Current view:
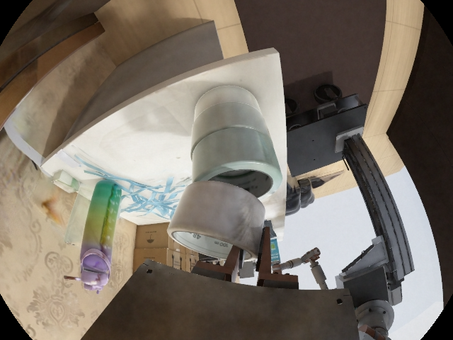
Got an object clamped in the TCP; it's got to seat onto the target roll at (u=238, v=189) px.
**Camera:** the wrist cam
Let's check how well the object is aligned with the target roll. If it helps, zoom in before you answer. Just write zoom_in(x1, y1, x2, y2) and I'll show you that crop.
zoom_in(60, 80, 280, 300)
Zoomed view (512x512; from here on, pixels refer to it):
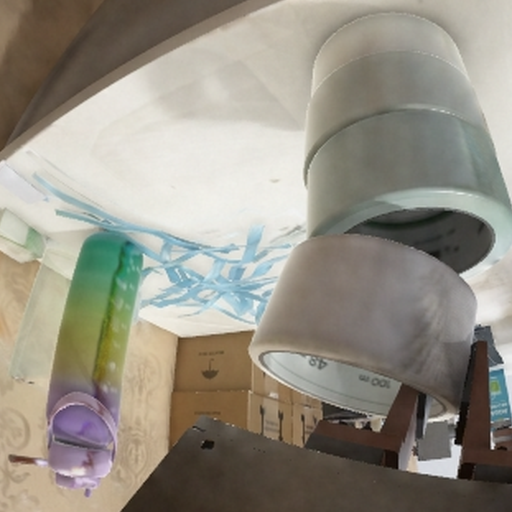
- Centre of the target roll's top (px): (413, 254)
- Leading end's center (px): (380, 292)
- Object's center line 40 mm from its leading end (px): (356, 373)
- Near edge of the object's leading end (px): (373, 234)
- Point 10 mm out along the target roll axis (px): (416, 272)
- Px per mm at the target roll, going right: 2.0
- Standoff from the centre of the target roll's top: 20 mm
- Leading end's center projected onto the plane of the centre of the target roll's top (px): (376, 254)
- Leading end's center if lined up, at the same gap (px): (418, 291)
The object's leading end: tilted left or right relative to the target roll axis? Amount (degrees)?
Right, 19°
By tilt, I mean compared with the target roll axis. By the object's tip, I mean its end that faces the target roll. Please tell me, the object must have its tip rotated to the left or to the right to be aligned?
To the left.
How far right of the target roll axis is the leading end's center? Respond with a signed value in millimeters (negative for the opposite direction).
-18
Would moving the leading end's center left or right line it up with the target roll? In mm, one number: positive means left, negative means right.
-18
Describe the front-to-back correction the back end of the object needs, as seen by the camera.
Leaning away from the camera
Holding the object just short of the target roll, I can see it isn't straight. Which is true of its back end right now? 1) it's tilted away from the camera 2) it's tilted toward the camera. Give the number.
2
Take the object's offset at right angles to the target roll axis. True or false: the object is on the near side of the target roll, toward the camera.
True
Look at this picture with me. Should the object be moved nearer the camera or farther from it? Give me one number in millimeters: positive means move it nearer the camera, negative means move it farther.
-4 mm
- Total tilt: 20°
